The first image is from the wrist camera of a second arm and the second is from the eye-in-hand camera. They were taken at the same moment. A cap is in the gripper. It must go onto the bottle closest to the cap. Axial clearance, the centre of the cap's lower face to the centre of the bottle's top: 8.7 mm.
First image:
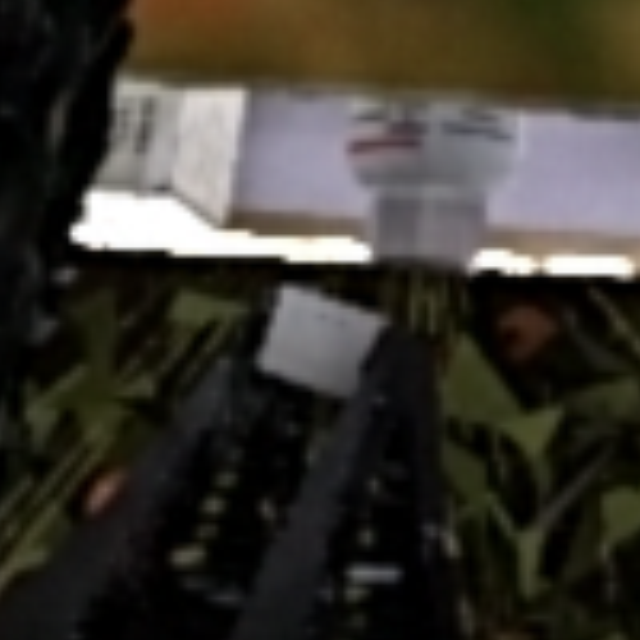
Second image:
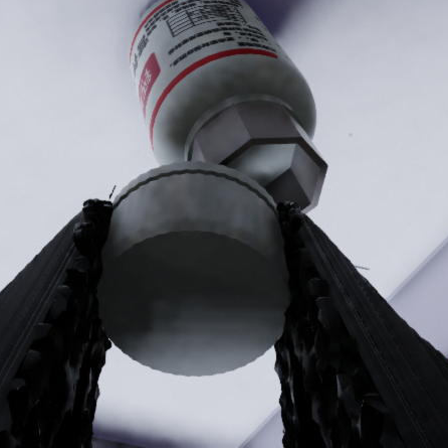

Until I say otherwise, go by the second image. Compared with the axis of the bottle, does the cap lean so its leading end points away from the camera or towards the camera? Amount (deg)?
away, 9°
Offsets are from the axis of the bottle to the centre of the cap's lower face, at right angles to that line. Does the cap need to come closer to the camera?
No.
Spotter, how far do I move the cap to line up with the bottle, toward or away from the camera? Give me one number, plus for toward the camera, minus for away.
-5.0 mm
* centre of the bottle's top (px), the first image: (421, 263)
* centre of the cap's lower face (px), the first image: (355, 310)
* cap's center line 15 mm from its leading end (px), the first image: (327, 387)
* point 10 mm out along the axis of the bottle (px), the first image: (415, 316)
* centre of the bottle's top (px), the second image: (265, 189)
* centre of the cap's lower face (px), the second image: (194, 236)
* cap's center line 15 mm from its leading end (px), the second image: (192, 306)
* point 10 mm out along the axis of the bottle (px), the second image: (284, 227)
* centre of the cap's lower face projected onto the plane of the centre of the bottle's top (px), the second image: (183, 201)
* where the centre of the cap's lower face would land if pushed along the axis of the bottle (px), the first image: (360, 265)
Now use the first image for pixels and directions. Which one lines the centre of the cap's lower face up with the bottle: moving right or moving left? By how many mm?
right, 12.3 mm
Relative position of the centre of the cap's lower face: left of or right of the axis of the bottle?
left
